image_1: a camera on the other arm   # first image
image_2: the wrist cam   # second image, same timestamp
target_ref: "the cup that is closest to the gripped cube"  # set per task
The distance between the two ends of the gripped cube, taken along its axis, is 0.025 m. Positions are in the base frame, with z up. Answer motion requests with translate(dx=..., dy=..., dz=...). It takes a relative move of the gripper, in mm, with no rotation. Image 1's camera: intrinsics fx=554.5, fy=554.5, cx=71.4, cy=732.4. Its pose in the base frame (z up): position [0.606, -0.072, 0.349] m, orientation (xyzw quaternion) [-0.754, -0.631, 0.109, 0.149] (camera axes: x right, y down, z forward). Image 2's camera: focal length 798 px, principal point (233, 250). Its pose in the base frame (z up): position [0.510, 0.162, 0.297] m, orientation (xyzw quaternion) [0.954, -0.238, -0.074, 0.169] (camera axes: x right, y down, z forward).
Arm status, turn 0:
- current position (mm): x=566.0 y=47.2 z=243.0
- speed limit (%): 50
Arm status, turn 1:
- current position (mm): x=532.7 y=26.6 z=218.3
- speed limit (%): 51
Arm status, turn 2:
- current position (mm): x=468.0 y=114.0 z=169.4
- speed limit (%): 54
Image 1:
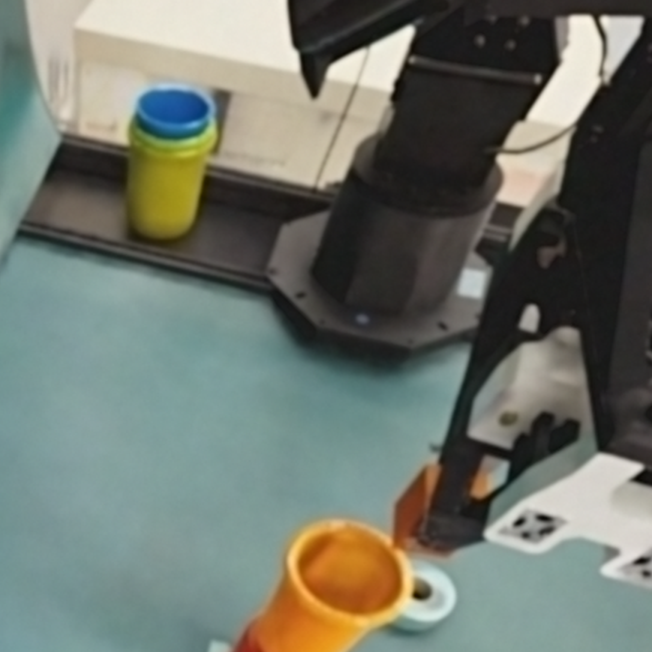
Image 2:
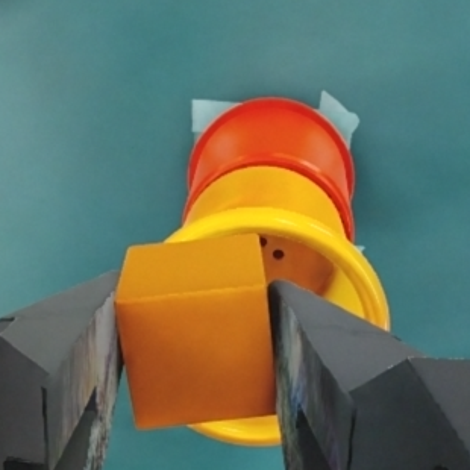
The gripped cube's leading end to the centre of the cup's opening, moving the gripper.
translate(dx=-0.3, dy=-22.0, dz=-21.4)

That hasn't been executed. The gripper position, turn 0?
x=566.0 y=47.2 z=243.0

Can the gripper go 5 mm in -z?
translate(dx=0.0, dy=0.0, dz=-5.0)
